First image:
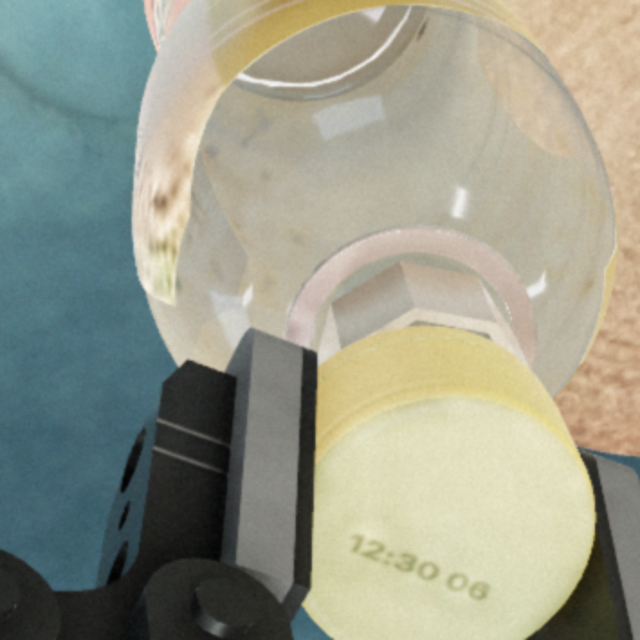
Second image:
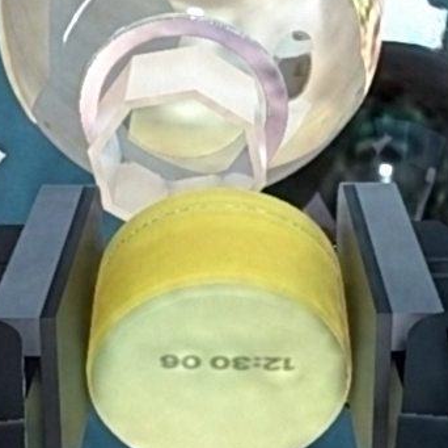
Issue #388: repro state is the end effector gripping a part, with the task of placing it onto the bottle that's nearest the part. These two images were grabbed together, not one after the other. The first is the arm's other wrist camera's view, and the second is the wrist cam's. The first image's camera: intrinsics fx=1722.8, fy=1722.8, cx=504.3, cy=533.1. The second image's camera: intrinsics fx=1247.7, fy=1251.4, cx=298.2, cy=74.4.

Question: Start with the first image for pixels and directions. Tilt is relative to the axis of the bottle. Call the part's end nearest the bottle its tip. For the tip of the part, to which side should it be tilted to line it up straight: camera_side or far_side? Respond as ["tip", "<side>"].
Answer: ["tip", "camera_side"]

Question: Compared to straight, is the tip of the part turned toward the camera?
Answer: No

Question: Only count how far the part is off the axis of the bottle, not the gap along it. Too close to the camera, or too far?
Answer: Too close.

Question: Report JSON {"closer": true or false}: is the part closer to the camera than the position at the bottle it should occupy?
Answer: {"closer": true}

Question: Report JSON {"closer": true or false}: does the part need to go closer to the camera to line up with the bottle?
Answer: {"closer": false}

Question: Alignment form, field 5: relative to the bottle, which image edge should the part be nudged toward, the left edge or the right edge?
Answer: Right edge

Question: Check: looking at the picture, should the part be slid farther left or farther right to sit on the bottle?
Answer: Farther right

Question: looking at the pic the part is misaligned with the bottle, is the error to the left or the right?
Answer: to the left
